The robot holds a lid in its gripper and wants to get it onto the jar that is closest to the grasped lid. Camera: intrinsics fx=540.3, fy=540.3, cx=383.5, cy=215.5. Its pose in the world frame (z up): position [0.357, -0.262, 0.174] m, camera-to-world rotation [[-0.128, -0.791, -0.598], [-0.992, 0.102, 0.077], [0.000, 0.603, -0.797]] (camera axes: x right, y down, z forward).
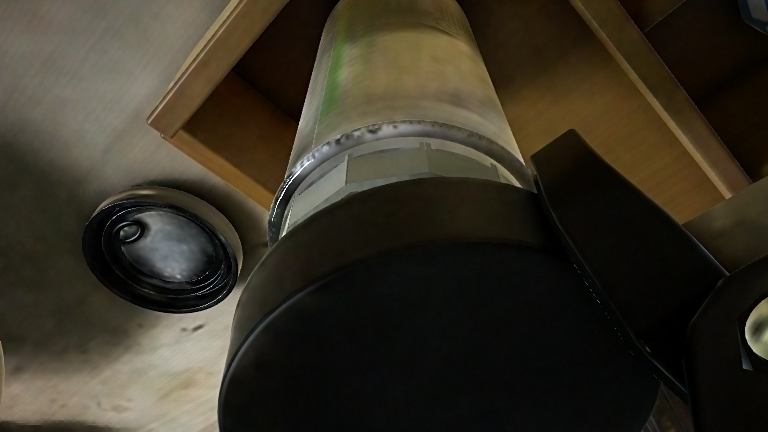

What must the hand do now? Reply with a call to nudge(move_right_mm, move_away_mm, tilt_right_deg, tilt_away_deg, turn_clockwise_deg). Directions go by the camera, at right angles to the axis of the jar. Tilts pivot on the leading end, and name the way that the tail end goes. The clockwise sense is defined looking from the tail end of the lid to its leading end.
nudge(-2.1, 5.0, -6, 5, 0)
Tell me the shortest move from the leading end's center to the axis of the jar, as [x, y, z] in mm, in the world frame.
[-4.9, 2.3, 0.0]
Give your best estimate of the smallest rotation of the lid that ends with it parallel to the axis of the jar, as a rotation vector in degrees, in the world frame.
[-6, -5, 0]
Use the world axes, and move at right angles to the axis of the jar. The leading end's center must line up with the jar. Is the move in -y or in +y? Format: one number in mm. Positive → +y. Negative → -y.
2.3
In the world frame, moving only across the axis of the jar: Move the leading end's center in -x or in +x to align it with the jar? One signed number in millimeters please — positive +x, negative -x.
-4.9
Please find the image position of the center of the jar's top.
(410, 288)
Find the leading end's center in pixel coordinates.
(428, 345)
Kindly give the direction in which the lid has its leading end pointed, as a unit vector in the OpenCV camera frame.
[-0.09, -0.52, 0.85]
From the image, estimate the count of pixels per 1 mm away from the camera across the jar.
4.5
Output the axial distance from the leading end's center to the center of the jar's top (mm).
15.6
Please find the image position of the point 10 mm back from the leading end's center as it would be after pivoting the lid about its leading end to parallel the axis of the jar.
(434, 413)
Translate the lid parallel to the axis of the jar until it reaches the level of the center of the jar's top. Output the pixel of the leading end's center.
(422, 264)
